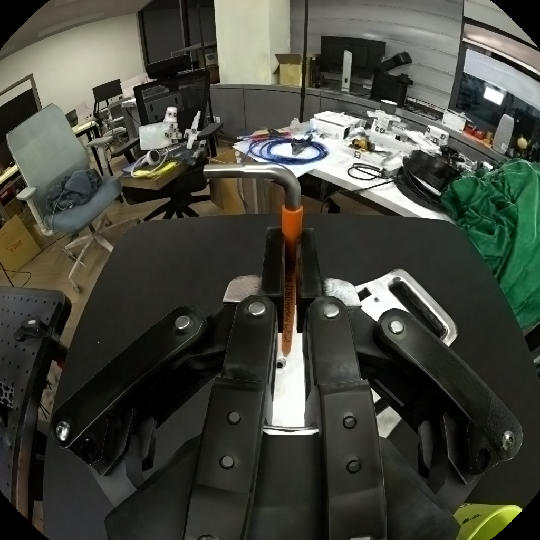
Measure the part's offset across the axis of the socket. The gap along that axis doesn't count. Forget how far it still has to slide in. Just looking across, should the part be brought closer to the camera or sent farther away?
farther away

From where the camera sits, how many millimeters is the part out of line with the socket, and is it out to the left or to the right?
5.0 mm, to the right

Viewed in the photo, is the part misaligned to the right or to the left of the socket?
Right
